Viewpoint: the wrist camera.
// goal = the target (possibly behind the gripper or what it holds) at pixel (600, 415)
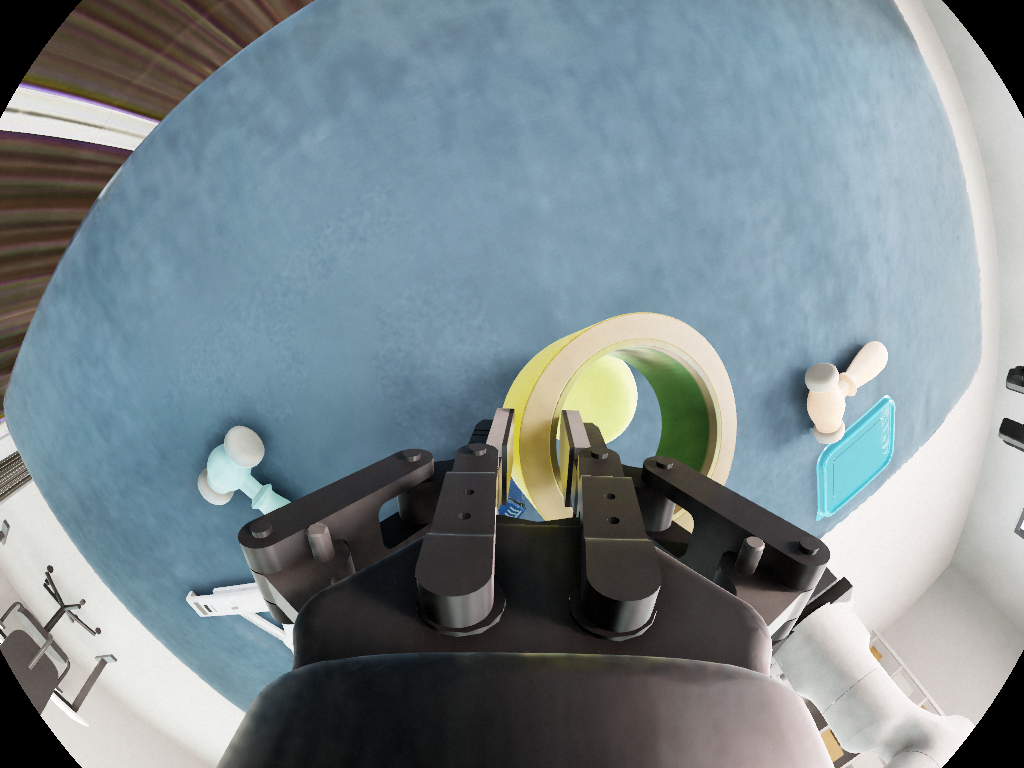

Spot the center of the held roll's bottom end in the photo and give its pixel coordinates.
[599, 427]
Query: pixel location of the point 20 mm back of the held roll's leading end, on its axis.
[615, 431]
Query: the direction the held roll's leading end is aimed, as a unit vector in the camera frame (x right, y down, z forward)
[-0.17, 0.01, 0.98]
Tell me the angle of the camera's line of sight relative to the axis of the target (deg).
28
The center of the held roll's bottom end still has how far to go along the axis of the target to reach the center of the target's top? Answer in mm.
17 mm
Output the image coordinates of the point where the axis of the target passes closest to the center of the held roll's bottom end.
[609, 427]
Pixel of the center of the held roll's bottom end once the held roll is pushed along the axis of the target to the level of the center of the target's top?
[591, 415]
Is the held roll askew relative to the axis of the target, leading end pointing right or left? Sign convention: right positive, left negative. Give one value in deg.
-6
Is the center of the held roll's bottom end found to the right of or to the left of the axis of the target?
Left
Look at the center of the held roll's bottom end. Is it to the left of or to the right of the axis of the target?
Left
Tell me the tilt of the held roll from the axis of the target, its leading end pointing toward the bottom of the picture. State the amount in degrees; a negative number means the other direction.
18
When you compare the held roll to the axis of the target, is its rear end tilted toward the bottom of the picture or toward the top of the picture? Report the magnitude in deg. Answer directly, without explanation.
18° up
